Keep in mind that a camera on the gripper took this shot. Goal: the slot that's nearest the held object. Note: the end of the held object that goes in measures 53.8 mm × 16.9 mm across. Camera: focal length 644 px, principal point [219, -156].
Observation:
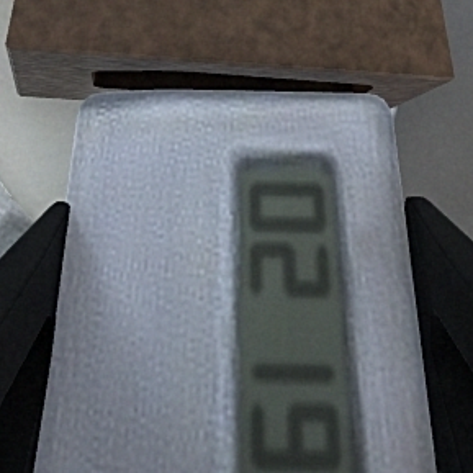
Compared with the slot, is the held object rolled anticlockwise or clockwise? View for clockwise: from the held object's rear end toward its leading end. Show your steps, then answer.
Across its leading end, its midline runs from [88, 95] to [383, 100]
Matched to the slot, that would run from [86, 88] to [374, 107]
So it's rolled about 12° anticlockwise
Answer: Anticlockwise
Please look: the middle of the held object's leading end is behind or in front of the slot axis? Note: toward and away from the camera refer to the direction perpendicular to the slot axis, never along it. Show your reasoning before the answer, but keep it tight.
Leading end at [235, 98], slot at [233, 86]
Gap along the axis ≈ 4.5 mm
Pushed straight in, it lands at [235, 72]
Its miss has a component of 14.3 px toward the viewer
Scale that way ≈ 1.31 px/mm
Offset = 14.3 / 1.31 = 10.9 mm
Answer: In front
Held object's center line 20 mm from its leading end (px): [235, 231]
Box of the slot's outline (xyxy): [92, 70, 370, 102]
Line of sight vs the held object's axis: 78°
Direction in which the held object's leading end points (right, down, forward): [0.02, -0.83, 0.55]
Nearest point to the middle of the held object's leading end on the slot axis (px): [233, 110]
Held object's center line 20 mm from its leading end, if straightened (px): [235, 231]
